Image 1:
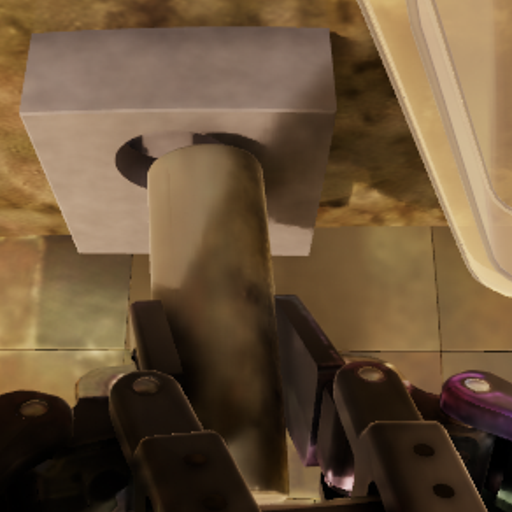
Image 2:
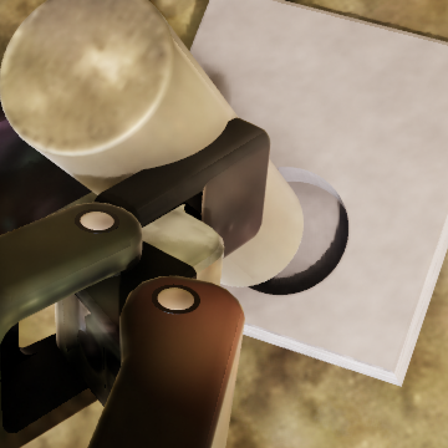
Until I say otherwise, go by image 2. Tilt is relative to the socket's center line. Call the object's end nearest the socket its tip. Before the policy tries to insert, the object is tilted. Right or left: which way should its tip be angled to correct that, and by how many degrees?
Left, 5 degrees

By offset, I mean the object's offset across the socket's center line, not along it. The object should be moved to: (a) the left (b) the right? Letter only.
b

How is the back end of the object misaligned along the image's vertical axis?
Tilted up

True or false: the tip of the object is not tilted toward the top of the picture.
True

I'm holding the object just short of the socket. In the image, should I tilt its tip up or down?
Up
